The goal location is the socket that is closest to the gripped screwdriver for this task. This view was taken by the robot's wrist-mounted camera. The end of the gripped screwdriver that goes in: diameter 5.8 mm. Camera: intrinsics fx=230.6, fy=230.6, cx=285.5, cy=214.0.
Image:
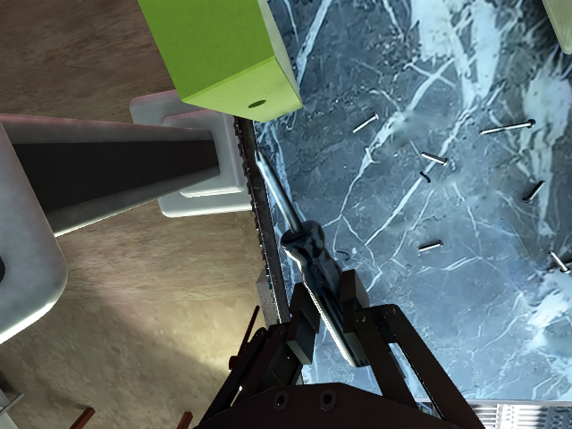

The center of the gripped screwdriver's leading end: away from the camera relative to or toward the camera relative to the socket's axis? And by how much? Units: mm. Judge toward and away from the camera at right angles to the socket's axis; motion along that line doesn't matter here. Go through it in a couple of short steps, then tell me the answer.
Leading end at (255, 149), socket at (257, 104)
Gap along the axis ≈ 16.6 mm
Pushed straight in, it lands at (240, 108)
Its miss has a component of 1.5 px toward the camera
Scale that way ≈ 0.56 px/mm
Offset = 1.5 / 0.56 = 2.7 mm
Answer: 2.7 mm toward

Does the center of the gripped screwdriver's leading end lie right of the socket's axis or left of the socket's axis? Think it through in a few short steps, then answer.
Leading end at (255, 149), socket at (257, 104)
Gap along the axis ≈ 16.6 mm
Pushed straight in, it lands at (240, 108)
Its miss has a component of 17.1 px left
Scale that way ≈ 2.46 px/mm
Offset = 17.1 / 2.46 = 7.0 mm
Answer: Left

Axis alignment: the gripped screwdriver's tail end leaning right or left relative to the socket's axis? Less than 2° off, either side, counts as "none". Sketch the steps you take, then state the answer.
Leading end at (255, 149)
50 mm back along its center line: (307, 247)
If it were straight, that would be at (294, 252)
The difference has a component of 13.6 px right
At about 2.12 px/mm, that's 13.6 / 2.12 = 6.4 mm
Its tail end leans asin(6.4 / 50) = 7° that way, so its leading end points left
Answer: Right

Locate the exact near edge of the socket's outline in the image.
(256, 101)

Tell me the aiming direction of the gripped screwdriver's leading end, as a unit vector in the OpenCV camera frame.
[-0.45, -0.86, -0.24]

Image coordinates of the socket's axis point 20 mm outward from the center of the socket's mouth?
(274, 151)

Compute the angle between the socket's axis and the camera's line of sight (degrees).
78
